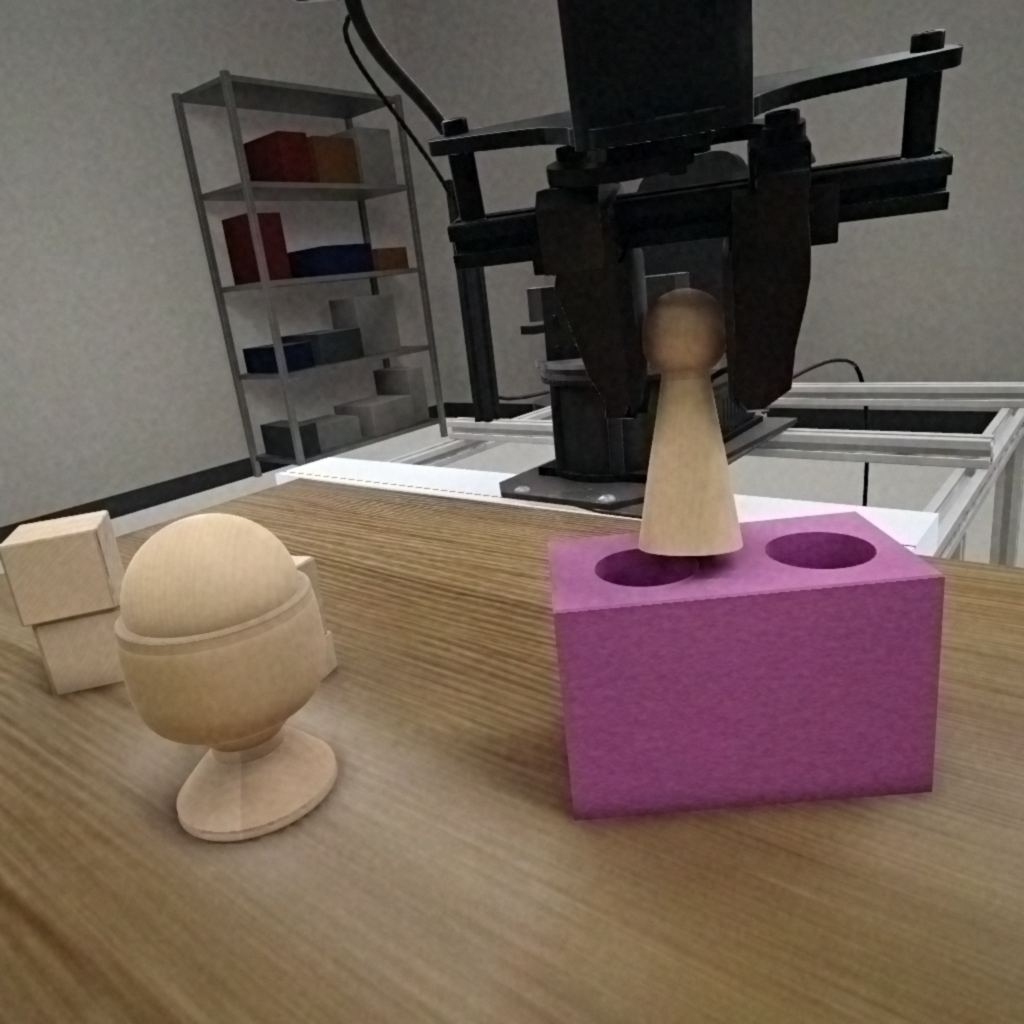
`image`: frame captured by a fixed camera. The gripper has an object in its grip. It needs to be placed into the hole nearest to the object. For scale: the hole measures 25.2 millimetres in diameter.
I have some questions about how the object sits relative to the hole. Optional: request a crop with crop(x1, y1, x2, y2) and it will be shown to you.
crop(480, 170, 930, 620)
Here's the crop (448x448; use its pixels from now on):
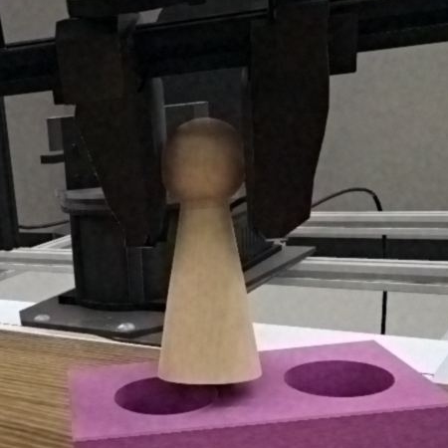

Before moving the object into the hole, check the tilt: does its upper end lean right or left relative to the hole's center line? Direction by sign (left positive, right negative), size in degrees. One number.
-1.3

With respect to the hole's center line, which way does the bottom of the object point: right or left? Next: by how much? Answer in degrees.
1.3° left
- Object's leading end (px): (209, 375)
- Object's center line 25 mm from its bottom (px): (206, 271)
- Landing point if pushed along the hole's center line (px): (209, 393)
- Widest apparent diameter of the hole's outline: 104 px
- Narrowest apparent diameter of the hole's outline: 38 px
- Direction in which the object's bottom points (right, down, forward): [0.05, 0.99, 0.12]
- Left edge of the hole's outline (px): (113, 396)

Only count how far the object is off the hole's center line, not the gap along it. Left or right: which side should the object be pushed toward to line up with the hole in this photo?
left

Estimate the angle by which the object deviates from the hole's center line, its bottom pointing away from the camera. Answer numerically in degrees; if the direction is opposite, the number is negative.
-10.6

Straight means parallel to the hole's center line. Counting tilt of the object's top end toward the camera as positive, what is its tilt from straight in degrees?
-10.6°
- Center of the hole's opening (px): (165, 394)
